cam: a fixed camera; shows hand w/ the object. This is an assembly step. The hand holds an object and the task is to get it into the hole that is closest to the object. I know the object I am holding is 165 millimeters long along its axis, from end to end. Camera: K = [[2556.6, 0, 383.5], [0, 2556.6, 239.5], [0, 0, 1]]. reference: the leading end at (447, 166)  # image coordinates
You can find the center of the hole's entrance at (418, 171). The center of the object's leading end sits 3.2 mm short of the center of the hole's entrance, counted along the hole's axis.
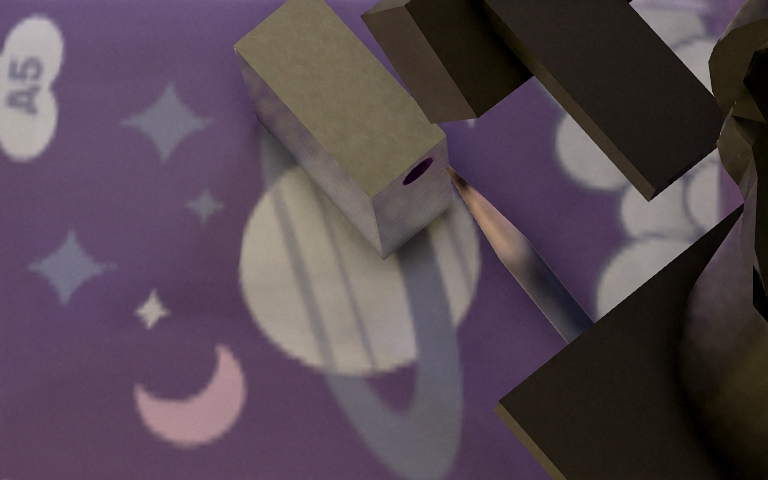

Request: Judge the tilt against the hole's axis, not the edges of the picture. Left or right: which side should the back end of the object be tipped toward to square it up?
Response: Right

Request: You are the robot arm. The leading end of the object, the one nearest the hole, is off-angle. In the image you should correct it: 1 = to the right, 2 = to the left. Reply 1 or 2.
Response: 2

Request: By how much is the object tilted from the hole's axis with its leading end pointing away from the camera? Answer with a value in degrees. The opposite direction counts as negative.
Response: -11

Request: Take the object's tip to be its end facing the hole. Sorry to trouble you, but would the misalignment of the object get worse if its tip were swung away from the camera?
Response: No

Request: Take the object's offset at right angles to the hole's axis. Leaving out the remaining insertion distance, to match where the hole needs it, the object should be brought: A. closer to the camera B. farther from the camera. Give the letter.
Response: A

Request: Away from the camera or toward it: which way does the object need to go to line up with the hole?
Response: toward

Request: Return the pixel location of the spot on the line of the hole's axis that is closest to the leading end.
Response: (428, 182)

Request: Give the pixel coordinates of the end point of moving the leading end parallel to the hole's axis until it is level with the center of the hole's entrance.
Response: (437, 155)
